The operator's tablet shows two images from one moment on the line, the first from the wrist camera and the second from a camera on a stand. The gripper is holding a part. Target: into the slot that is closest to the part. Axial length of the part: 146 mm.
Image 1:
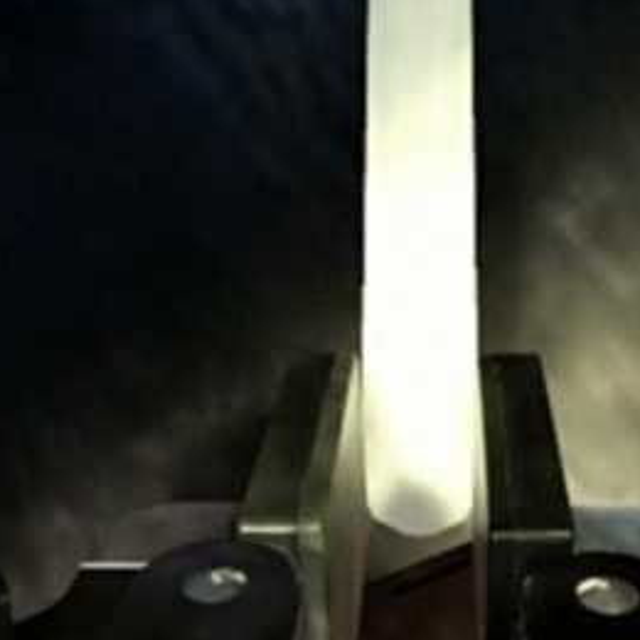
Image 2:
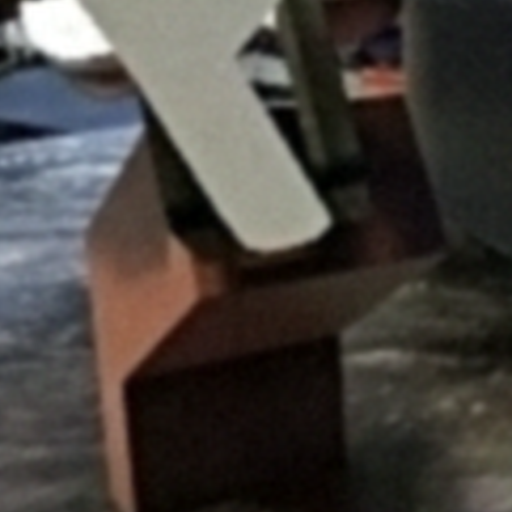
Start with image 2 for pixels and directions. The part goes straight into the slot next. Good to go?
Not yet. Swing the part's tail end 23° right and 6° up in the image, pivoting on its leading end. Then guide it straight in.
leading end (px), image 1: (421, 532)
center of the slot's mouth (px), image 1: (440, 574)
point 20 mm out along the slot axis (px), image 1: (362, 426)
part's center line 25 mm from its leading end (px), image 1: (415, 323)
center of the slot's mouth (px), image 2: (281, 254)
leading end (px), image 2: (289, 241)
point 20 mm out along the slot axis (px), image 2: (324, 211)
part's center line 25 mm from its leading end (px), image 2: (265, 193)
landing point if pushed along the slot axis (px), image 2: (278, 253)
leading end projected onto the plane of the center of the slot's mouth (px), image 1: (443, 573)

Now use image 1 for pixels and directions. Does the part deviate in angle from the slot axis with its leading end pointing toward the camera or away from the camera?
away
